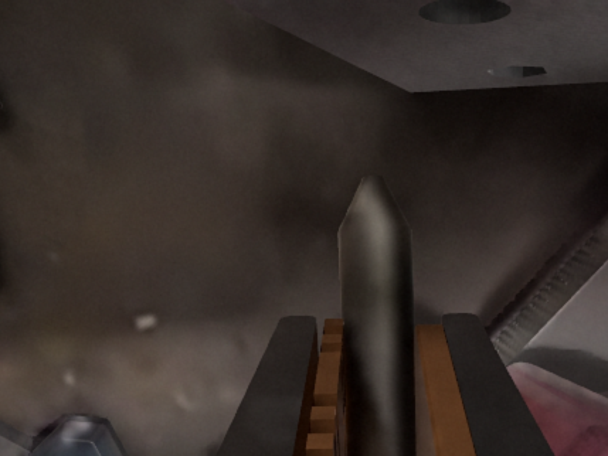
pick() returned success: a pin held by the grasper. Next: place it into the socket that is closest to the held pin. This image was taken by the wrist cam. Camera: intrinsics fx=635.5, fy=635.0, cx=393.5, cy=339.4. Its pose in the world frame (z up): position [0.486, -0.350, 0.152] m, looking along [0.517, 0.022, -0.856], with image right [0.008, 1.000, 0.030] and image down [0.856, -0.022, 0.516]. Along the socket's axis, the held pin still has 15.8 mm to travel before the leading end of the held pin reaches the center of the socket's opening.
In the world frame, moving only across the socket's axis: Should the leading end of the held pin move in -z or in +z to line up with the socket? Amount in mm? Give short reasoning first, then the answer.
Move right ≈ 9.4 mm, along [0.00, 1.00, 0.06]
Move away from the camera ≈ -5.7 mm, along [0.32, 0.06, -0.95]
z: 9.4 × 0.06 + -5.7 × -0.95 = 6.0 mm
Answer: +z, 6.0 mm
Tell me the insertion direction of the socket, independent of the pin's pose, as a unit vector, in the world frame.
[-0.95, 0.02, -0.32]
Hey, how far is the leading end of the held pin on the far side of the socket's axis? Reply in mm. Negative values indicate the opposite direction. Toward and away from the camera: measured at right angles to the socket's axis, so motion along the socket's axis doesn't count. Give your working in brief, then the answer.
Leading end at (373, 177), socket at (464, 12)
Gap along the axis ≈ 15.8 mm
Pushed straight in, it lands at (372, 27)
Its miss has a component of 15.1 px away from the camera
Scale that way ≈ 2.68 px/mm
Offset = 15.1 / 2.68 = 5.6 mm
Answer: 5.6
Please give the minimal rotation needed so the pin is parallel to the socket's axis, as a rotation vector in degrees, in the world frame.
[1, 11, -2]
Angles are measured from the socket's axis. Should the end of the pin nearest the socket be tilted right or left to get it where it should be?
right
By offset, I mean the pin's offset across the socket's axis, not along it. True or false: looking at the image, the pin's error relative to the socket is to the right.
False
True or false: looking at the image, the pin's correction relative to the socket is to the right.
True
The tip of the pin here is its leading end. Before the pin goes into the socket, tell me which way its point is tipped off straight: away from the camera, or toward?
Away
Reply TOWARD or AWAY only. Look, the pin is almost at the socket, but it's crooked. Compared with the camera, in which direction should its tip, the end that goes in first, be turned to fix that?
TOWARD
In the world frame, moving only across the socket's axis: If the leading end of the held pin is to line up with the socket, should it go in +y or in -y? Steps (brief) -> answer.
Move right ≈ 9.4 mm, along [0.00, 1.00, 0.06]
Move away from the camera ≈ -5.7 mm, along [0.32, 0.06, -0.95]
y: 9.4 × 1.0 + -5.7 × 0.06 = 9.1 mm
Answer: +y
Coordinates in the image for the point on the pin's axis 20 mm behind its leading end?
(379, 353)
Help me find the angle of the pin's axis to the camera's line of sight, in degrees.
77°
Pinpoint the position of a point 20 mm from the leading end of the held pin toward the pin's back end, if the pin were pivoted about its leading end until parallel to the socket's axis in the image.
(373, 349)
